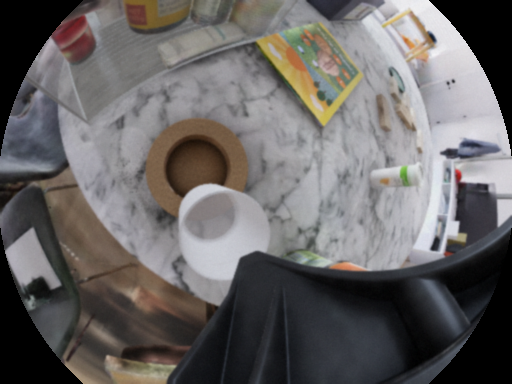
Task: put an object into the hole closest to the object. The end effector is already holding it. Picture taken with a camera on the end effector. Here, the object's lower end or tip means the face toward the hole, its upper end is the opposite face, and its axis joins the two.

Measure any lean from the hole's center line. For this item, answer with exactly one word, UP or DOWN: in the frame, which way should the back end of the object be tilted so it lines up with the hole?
UP
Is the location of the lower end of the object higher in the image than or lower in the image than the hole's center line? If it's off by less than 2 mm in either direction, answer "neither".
lower
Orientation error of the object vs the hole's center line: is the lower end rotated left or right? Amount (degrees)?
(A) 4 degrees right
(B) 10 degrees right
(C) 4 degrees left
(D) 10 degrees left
C
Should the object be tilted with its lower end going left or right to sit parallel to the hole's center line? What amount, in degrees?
4 degrees right
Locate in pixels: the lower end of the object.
(209, 214)
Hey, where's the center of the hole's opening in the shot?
(197, 167)
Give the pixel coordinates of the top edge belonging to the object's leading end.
(210, 184)
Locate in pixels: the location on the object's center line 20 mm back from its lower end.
(215, 222)
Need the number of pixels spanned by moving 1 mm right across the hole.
1.3
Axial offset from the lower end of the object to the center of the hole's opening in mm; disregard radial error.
Can't tell exactly when looking along the axis: about 0 to 9 mm. A look from the side would settle it.
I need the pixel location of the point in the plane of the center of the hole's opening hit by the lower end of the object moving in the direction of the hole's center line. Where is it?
(209, 214)
